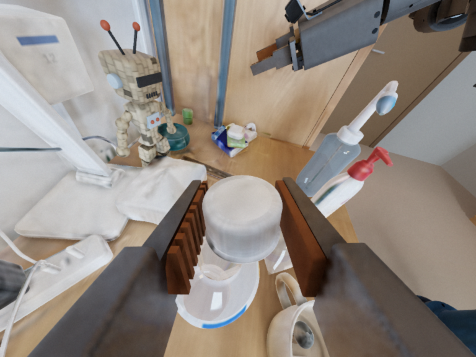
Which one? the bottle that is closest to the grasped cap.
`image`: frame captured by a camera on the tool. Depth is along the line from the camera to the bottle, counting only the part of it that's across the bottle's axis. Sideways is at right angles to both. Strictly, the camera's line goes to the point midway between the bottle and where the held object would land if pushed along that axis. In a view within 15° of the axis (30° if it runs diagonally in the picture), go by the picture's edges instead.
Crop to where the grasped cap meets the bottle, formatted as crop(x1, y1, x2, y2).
crop(160, 160, 310, 310)
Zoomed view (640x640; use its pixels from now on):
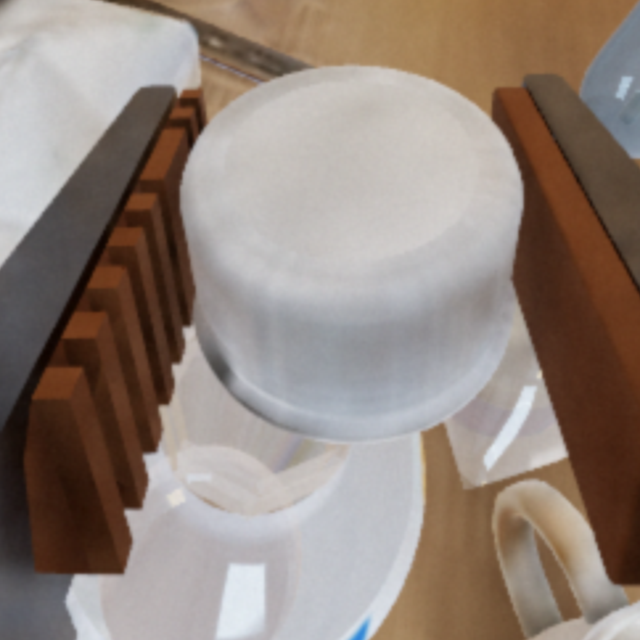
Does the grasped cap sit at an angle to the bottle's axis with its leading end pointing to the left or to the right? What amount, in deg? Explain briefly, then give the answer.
Leading end at (351, 283)
10 mm back along its center line: (350, 214)
If it were straight, that would be at (376, 232)
The difference has a component of 30.2 px to the left
At about 11.6 px/mm, that's 30.2 / 11.6 = 2.6 mm
Its top leans asin(2.6 / 10) = 15° that way, so its leading end points to the right
Answer: 15° right
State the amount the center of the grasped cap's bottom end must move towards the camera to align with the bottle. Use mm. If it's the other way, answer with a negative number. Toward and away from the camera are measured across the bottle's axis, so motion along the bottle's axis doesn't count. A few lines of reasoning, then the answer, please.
Leading end at (351, 283), bottle at (267, 369)
Gap along the axis ≈ 18.0 mm
Pushed straight on, it lands at (319, 351)
Its miss has a component of 38.5 px further from the camera
Scale that way ≈ 8.81 px/mm
Offset = 38.5 / 8.81 = 4.4 mm
Answer: 4.4
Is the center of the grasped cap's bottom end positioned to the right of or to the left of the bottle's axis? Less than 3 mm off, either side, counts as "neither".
right
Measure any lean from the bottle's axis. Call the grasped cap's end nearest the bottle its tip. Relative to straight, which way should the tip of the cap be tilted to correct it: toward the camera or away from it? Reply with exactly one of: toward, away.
away
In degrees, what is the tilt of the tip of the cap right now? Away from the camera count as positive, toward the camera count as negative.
-5°
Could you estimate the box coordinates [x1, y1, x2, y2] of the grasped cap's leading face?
[194, 171, 512, 448]
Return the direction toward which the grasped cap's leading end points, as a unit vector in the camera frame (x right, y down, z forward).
[0.02, 0.80, 0.61]
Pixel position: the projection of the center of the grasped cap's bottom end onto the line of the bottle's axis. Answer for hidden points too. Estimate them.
(290, 303)
